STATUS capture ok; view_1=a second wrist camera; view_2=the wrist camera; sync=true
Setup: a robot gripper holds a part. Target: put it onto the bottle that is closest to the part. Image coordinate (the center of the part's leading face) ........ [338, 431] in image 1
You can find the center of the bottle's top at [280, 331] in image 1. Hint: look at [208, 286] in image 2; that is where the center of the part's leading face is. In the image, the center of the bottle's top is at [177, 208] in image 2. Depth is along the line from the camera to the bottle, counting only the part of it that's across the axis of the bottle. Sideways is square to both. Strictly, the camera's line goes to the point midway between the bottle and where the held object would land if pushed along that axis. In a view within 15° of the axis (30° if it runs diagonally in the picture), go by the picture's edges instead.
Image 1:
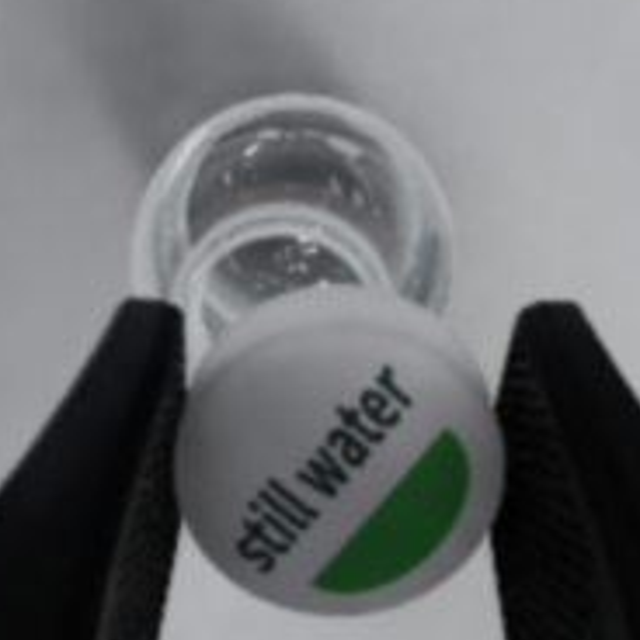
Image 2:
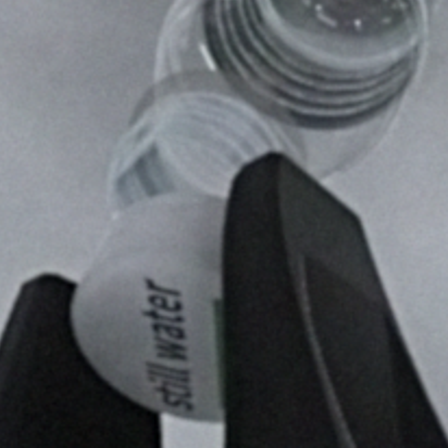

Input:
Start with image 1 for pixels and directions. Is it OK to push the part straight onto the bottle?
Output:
Not yet. Tilt the part's back end 8° up in the image, pivoting on its leading end. Move the part 6.3 mm left and 7.8 mm up in the image. Then slide it straight on.
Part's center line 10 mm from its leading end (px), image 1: [339, 473]
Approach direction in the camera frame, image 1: [0.03, -0.03, 1.00]
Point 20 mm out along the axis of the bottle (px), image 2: [124, 282]
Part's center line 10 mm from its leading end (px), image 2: [188, 338]
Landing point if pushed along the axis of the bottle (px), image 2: [239, 232]
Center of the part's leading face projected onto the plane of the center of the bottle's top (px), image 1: [335, 398]
